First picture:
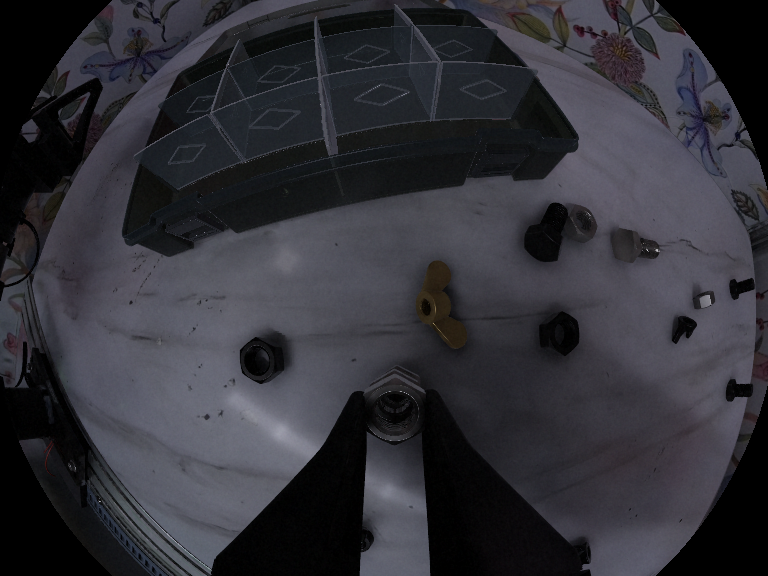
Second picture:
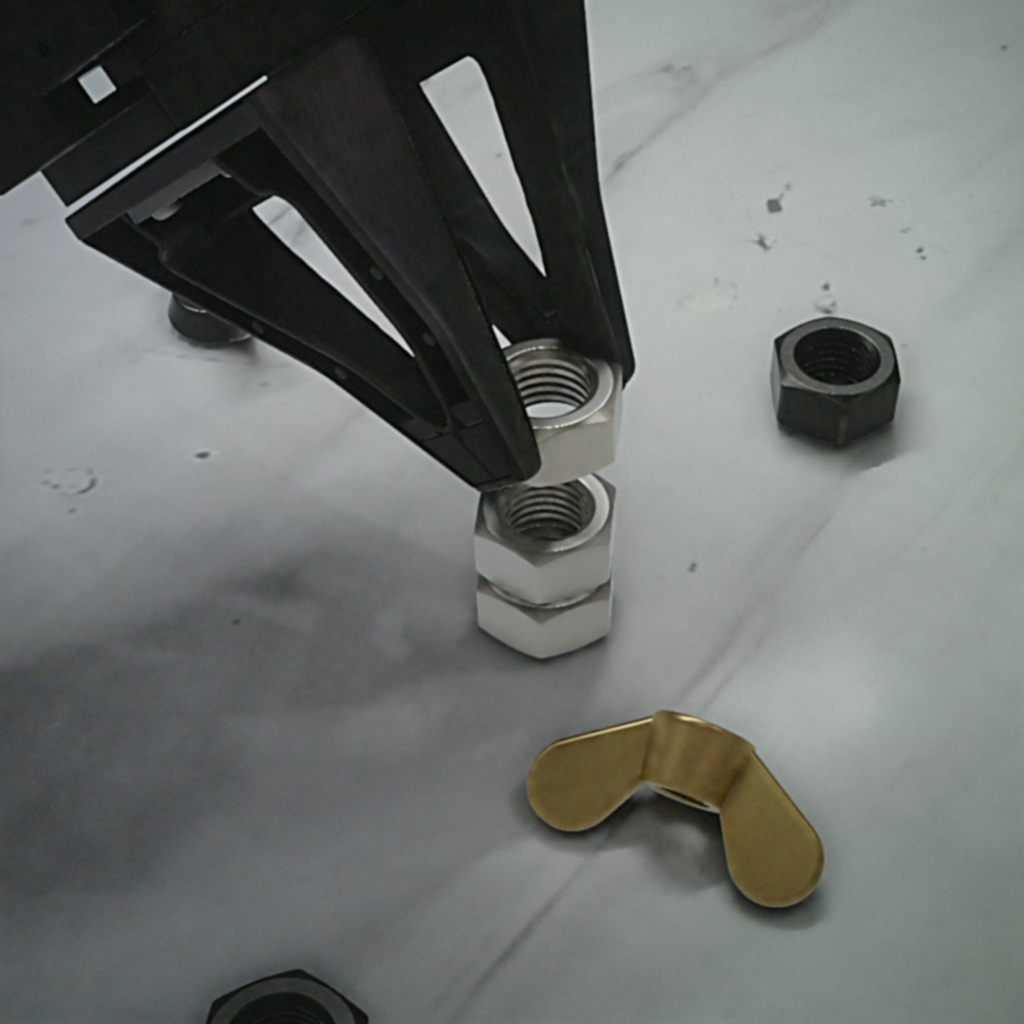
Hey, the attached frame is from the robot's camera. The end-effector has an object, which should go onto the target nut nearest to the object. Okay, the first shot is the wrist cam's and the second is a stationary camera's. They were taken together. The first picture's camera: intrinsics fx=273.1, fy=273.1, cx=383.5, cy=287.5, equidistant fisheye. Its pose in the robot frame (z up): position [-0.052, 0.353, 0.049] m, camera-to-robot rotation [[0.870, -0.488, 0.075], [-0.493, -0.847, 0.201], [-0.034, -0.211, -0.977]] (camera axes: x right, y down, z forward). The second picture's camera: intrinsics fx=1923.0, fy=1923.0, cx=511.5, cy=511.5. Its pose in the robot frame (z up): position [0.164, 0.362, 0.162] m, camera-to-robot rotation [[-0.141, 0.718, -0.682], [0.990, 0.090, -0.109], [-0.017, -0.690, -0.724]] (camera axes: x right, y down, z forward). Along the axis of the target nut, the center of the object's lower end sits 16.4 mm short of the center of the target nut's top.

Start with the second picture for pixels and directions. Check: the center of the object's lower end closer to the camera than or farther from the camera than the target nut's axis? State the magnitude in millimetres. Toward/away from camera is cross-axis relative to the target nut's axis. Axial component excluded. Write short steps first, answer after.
Leading end at (549, 436), target nut at (546, 504)
Gap along the axis ≈ 16.4 mm
Pushed straight on, it lands at (549, 504)
Its miss has a component of 0.5 px closer to the camera
Scale that way ≈ 4.18 px/mm
Offset = 0.5 / 4.18 = 0.1 mm
Answer: 0.1 mm closer

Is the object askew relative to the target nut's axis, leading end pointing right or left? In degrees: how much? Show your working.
Leading end at (549, 436)
10 mm back along its center line: (545, 391)
If it were straight, that would be at (548, 392)
The difference has a component of 2.9 px left
At about 6.16 px/mm, that's 2.9 / 6.16 = 0.5 mm
Its tail end leans asin(0.5 / 10) = 3° that way, so its leading end points right
Answer: 3° right

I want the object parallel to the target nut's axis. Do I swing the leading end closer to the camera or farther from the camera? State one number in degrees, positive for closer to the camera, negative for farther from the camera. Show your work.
Leading end at (549, 436)
10 mm back along its center line: (545, 391)
If it were straight, that would be at (548, 392)
The difference has a component of 0.7 px farther from the camera
At about 4.19 px/mm, that's 0.7 / 4.19 = 0.2 mm
Its tail end leans asin(0.2 / 10) = 1° that way, so its leading end points closer to the camera
Answer: -1
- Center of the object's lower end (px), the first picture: (394, 405)
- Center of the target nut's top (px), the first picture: (394, 398)
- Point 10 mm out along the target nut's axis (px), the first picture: (394, 403)
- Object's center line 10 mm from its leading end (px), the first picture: (394, 412)
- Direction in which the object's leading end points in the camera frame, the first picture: [0.02, 0.16, 0.99]
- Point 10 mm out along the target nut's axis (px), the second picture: (546, 463)
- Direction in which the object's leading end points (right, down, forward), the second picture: [0.06, 0.70, 0.71]
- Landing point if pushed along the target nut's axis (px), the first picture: (394, 397)
